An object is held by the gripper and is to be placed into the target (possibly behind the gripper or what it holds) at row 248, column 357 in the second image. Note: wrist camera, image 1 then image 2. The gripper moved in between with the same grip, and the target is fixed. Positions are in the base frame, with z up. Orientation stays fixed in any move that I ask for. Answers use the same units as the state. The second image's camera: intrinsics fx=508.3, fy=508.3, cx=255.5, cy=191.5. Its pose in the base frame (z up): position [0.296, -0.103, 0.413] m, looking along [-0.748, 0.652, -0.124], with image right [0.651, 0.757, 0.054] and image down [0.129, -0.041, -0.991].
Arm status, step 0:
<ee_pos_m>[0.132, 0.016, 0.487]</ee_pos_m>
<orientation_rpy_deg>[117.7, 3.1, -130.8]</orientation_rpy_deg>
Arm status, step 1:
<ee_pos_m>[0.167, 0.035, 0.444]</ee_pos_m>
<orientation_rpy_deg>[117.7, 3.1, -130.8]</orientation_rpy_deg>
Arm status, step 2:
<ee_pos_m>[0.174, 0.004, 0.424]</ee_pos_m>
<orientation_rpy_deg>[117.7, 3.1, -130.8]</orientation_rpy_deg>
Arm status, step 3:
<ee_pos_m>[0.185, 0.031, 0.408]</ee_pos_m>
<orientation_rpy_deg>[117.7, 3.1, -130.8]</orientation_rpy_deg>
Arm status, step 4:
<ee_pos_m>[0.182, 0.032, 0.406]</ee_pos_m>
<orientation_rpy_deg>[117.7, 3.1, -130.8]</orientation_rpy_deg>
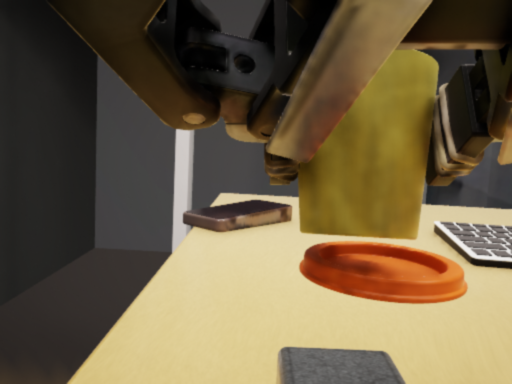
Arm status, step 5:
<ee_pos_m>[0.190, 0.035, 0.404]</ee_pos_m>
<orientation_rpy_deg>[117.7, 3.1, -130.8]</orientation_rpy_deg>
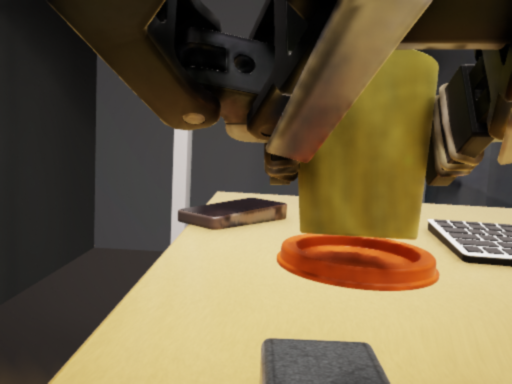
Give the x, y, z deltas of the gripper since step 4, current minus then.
[0.008, 0.003, -0.002]
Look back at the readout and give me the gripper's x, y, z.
[0.190, 0.035, 0.404]
